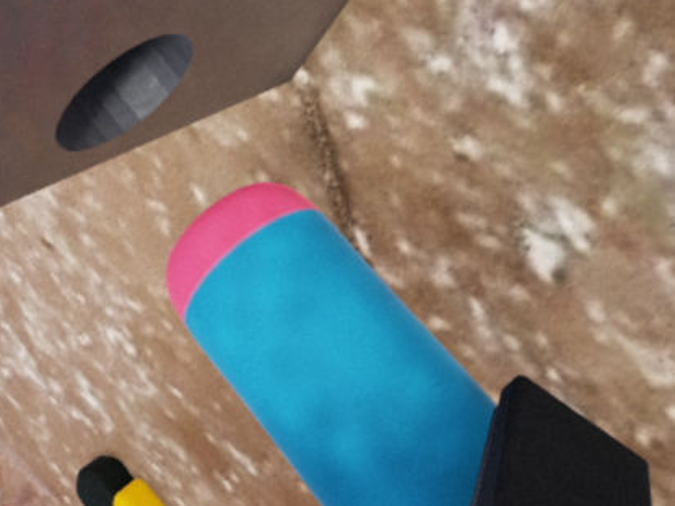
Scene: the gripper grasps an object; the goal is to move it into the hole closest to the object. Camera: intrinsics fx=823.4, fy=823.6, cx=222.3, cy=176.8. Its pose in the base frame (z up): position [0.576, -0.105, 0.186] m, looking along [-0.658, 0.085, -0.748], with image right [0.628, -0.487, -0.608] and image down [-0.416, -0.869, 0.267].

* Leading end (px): (222, 231)
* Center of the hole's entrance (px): (126, 94)
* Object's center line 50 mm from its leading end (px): (409, 456)
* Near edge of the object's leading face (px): (200, 206)
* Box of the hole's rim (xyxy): [55, 33, 192, 151]
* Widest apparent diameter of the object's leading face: 148 px
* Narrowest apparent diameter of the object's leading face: 62 px
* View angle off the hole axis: 68°
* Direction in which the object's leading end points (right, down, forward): [-0.58, -0.67, 0.46]
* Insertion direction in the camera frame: [-0.62, -0.75, 0.24]
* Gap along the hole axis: 32.5 mm
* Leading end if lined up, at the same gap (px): (231, 223)
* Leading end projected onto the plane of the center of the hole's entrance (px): (118, 103)
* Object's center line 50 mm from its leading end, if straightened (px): (405, 457)
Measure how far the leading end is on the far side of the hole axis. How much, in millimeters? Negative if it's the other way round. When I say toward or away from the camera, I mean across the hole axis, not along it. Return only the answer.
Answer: 0.8
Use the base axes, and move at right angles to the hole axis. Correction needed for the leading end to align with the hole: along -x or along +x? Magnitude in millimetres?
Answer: +x, 2.1 mm
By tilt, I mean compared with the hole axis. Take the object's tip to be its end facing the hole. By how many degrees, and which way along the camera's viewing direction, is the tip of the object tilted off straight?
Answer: 14° away from the camera
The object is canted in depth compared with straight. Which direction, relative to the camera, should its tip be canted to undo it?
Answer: Toward the camera
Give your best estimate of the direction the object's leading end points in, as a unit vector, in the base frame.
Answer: [-0.39, 0.90, -0.17]
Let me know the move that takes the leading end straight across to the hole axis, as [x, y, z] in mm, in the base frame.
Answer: [2.1, 0.5, -0.9]
